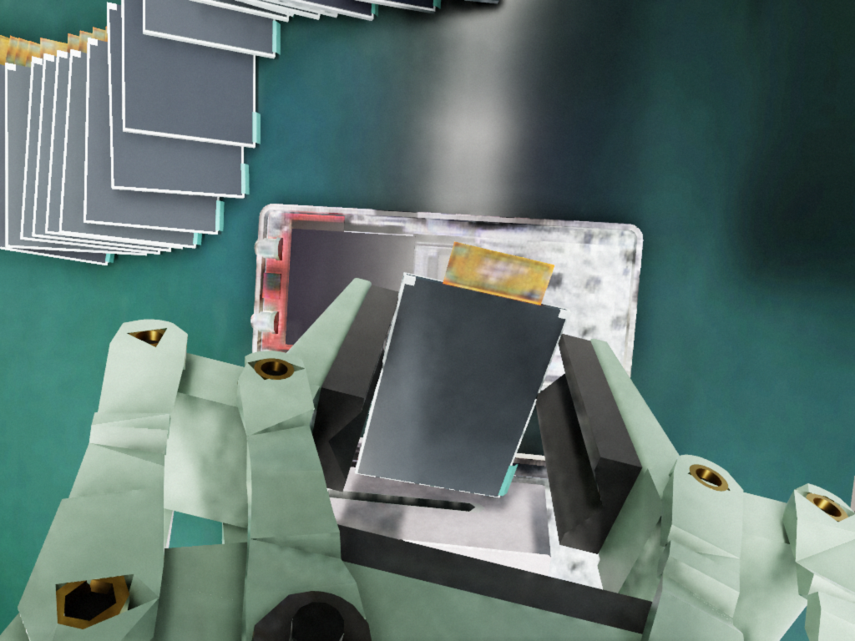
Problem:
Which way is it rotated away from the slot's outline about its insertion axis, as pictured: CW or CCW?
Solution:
CCW
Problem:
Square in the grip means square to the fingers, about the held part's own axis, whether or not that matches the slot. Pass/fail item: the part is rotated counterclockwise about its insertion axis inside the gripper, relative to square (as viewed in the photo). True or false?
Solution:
True
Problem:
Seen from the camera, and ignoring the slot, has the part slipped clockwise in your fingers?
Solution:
No
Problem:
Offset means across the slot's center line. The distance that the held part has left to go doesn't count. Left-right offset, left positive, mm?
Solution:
-9.2 mm
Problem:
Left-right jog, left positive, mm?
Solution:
9.2 mm
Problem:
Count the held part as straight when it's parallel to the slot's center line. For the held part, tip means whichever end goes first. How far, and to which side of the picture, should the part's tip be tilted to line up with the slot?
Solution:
13° to the right
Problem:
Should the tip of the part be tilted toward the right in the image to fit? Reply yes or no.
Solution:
yes
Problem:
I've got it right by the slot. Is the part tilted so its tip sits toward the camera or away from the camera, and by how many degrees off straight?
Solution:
Tip toward the camera, 5°
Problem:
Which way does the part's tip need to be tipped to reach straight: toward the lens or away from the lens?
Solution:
Away from the lens, by 5°.
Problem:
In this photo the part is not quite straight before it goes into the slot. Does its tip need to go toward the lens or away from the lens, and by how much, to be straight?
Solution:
Away from the lens, 5°
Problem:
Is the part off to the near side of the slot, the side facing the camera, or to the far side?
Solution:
near
